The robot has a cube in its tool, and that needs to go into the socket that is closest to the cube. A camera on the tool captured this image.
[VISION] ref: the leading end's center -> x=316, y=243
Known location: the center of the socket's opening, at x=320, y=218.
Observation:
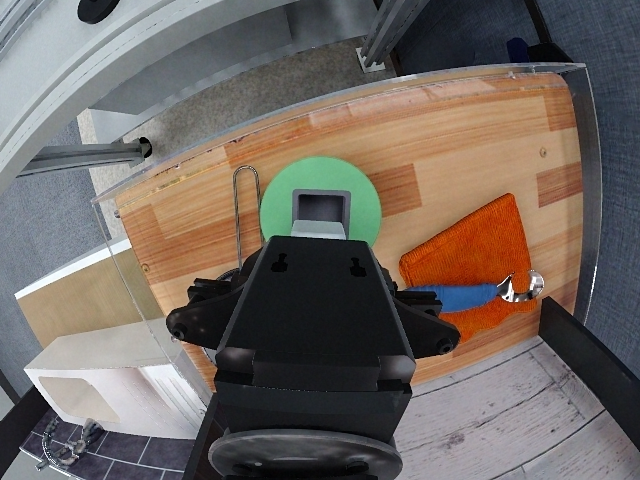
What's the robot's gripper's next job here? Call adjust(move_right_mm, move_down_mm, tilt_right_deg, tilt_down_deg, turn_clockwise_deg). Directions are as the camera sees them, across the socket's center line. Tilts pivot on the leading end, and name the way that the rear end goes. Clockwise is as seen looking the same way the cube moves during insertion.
adjust(2.3, -11.0, 0, -1, -2)
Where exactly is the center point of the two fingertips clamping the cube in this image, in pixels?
x=315, y=258
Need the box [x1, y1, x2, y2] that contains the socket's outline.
[296, 194, 345, 241]
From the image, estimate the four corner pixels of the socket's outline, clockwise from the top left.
x=297, y=194, x=345, y=195, x=343, y=241, x=296, y=240
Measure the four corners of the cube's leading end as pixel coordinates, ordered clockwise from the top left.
x=294, y=218, x=342, y=221, x=338, y=265, x=292, y=263
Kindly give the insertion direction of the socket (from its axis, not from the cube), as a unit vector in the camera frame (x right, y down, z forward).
[-0.01, -0.29, 0.96]
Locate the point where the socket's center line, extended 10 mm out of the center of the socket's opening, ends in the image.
x=321, y=222
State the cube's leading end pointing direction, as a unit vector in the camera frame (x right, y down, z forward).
[0.00, -0.31, 0.95]
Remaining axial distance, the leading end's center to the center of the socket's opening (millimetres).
Hard to tell when looking along the axis: probably 3 to 19 mm. A side view would settle it.
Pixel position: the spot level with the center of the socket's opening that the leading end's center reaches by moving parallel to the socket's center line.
x=316, y=237
